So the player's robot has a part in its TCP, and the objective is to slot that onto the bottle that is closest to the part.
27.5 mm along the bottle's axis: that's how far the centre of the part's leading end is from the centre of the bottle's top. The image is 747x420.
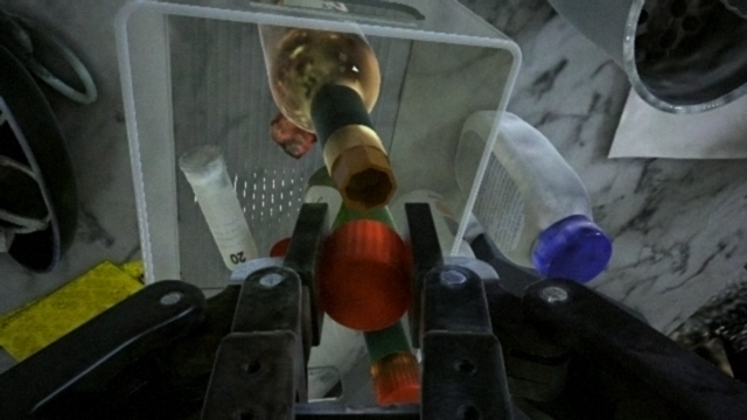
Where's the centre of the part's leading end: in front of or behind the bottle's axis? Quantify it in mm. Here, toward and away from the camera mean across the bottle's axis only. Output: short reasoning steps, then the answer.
Leading end at (365, 255), bottle at (368, 189)
Gap along the axis ≈ 27.5 mm
Pushed straight on, it lands at (346, 198)
Its miss has a component of 1.2 px away from the viewer
Scale that way ≈ 2.54 px/mm
Offset = 1.2 / 2.54 = 0.5 mm
Final answer: behind, 0.5 mm
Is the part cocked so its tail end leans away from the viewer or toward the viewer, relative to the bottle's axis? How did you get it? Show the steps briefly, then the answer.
Leading end at (365, 255)
20 mm back along its center line: (365, 299)
If it were straight, that would be at (382, 308)
The difference has a component of 12.4 px toward the viewer
At about 2.76 px/mm, that's 12.4 / 2.76 = 4.5 mm
Its tail end leans asin(4.5 / 20) = 13° that way, so its leading end points away from the viewer
Final answer: toward
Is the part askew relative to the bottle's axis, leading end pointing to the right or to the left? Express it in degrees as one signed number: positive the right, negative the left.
8
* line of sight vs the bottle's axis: 37°
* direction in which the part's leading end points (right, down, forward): [-0.02, -0.45, 0.89]
